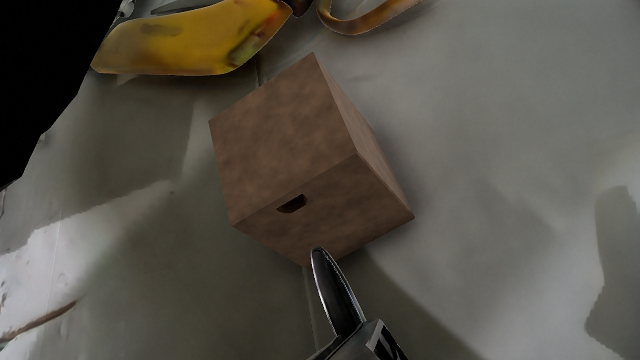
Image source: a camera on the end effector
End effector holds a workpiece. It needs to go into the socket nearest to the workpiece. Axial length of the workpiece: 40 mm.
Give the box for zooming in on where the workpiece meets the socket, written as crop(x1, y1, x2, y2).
crop(130, 50, 440, 360)
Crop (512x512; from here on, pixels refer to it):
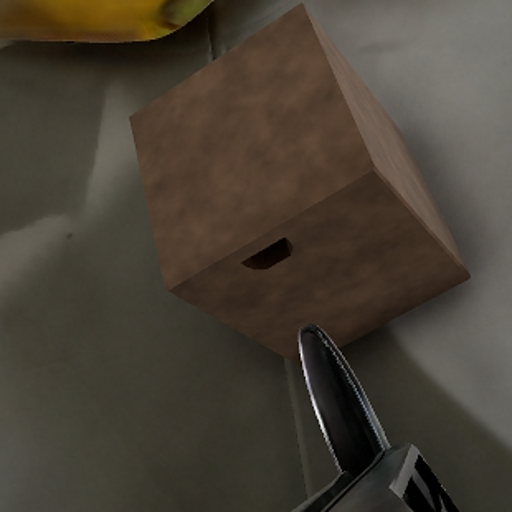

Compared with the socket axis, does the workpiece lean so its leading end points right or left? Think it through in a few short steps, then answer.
Leading end at (310, 326)
10 mm back along its center line: (339, 393)
If it were straight, that would be at (331, 390)
The difference has a component of 7.1 px right
At about 7.49 px/mm, that's 7.1 / 7.49 = 0.9 mm
Its tail end leans asin(0.9 / 10) = 5° that way, so its leading end points left
So: Left

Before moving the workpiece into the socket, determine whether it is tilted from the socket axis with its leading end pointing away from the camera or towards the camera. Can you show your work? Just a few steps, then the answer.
If it were straight, the workpiece would be seen about 62° from end-on
It's seen about 77° from end-on
Its tail end leans 77 - 62 = 15° away from the camera, so its leading end points towards the camera
So: Towards

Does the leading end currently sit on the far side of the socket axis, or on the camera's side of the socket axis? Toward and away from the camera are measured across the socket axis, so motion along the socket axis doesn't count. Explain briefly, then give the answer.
Leading end at (310, 326), socket at (270, 256)
Gap along the axis ≈ 19.2 mm
Pushed straight in, it lands at (275, 221)
Its miss has a component of 32.0 px towards the camera
Scale that way ≈ 3.63 px/mm
Offset = 32.0 / 3.63 = 8.8 mm
So: Camera's side
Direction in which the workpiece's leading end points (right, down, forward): [-0.39, -0.85, 0.34]
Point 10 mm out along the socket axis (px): (286, 307)
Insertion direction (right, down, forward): [-0.28, -0.76, 0.58]
